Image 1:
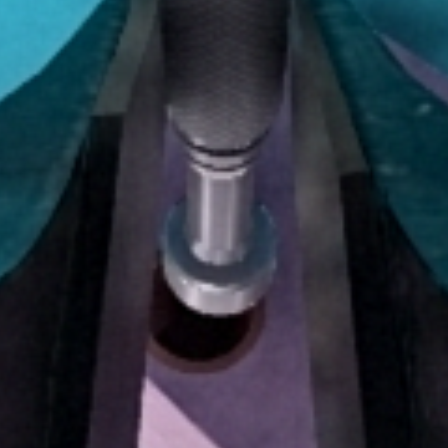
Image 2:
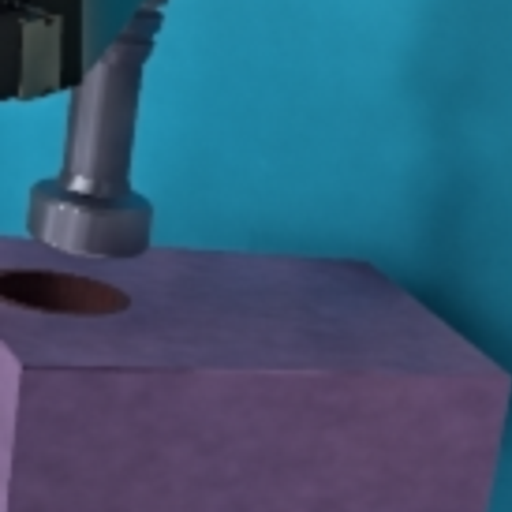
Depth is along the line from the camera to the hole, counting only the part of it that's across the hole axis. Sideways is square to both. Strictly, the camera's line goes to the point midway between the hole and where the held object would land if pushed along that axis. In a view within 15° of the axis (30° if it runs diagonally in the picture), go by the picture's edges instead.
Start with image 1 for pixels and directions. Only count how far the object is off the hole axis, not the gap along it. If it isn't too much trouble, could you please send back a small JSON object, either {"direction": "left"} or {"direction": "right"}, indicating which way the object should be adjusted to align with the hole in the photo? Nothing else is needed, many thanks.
{"direction": "left"}

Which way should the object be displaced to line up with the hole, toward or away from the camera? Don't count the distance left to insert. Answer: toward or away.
toward

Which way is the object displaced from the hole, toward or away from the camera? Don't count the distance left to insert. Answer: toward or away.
away

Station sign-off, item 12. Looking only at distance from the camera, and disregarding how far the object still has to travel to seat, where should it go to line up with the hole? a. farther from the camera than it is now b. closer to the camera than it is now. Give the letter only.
b
